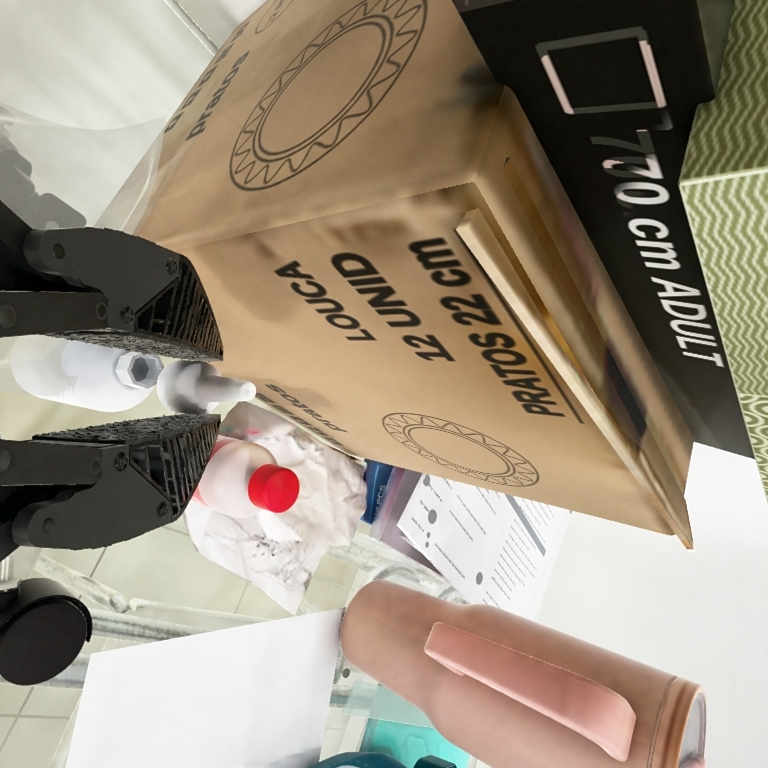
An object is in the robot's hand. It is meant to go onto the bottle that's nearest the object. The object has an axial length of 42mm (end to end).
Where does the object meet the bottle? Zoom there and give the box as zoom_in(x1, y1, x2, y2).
zoom_in(90, 290, 290, 490)
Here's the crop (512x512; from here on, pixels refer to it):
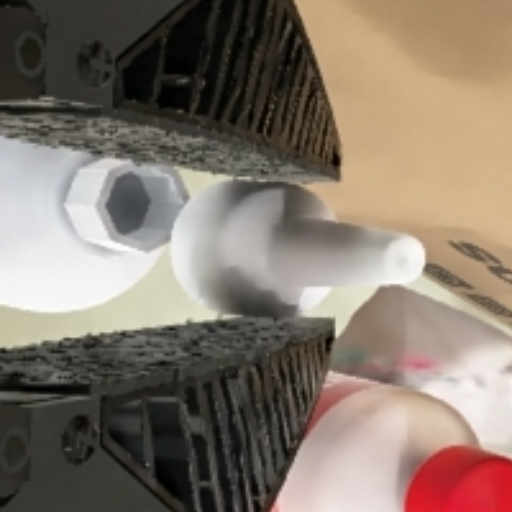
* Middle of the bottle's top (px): [145, 204]
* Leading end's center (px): [233, 247]
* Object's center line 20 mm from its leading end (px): [309, 252]
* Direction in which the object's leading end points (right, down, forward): [-0.76, -0.03, 0.65]
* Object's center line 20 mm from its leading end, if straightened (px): [306, 255]
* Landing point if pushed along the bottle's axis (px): [163, 239]
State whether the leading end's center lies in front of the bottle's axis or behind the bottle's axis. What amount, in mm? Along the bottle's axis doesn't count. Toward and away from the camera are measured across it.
3.4 mm behind
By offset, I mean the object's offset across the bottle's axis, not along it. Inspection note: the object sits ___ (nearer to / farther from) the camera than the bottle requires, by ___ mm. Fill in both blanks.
Farther from, 3.4 mm
